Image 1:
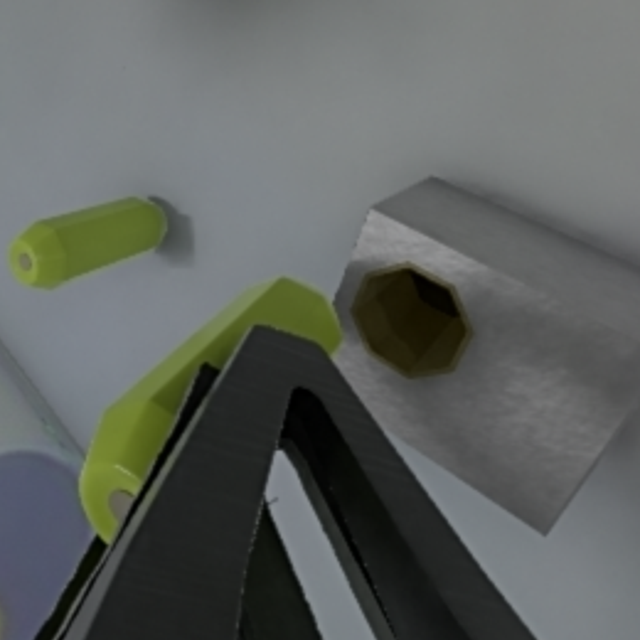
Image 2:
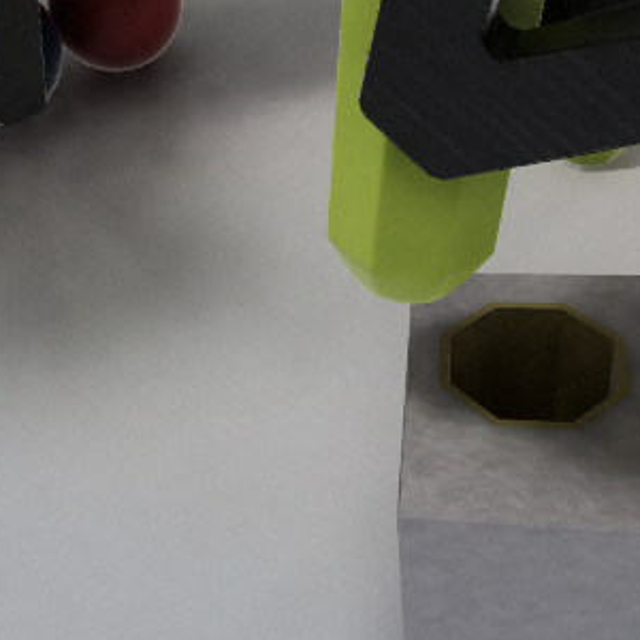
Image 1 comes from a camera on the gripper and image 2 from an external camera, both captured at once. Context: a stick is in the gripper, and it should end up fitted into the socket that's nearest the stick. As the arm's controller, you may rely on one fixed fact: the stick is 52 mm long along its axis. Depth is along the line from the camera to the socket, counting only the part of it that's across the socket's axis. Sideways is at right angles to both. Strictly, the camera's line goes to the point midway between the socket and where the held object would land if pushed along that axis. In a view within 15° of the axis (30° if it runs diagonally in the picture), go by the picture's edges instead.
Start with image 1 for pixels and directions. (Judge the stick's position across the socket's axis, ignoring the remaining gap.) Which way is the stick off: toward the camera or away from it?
Away from the camera, 6.7 mm.
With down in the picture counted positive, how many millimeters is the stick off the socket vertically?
-13.5 mm
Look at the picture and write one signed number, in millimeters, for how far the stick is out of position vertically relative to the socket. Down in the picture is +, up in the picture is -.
-13.5 mm
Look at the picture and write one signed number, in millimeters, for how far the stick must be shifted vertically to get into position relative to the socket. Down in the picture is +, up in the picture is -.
+13.5 mm
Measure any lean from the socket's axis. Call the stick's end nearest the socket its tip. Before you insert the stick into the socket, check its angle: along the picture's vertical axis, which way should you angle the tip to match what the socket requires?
Down
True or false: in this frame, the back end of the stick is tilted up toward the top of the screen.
False
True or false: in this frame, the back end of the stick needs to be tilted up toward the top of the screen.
True
